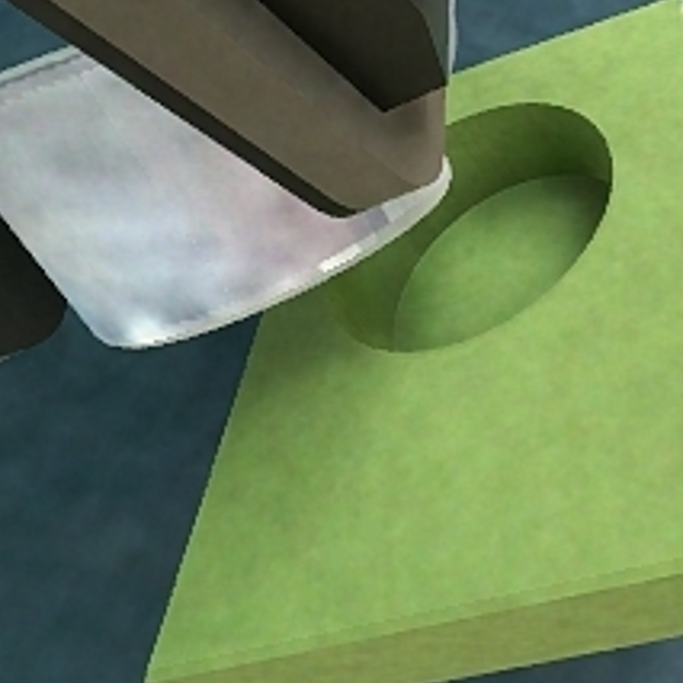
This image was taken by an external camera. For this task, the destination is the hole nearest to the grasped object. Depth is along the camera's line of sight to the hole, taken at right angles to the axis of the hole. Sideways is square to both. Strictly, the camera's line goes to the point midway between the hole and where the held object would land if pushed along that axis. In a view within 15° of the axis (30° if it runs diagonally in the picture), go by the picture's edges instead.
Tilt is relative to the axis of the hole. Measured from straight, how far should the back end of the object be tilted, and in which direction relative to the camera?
20.2°, toward the camera

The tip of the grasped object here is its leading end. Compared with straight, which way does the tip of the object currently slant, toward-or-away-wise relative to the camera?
Toward the camera

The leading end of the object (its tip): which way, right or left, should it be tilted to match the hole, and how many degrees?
Right, 14.6°

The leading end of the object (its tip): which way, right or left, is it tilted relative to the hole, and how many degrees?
Left, 14.6°

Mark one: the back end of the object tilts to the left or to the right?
right

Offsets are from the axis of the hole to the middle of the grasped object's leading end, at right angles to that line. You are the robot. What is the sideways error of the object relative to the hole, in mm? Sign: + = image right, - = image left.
-14.7 mm

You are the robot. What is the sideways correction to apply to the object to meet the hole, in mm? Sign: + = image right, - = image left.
+14.7 mm

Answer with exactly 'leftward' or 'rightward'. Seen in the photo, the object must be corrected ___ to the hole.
rightward
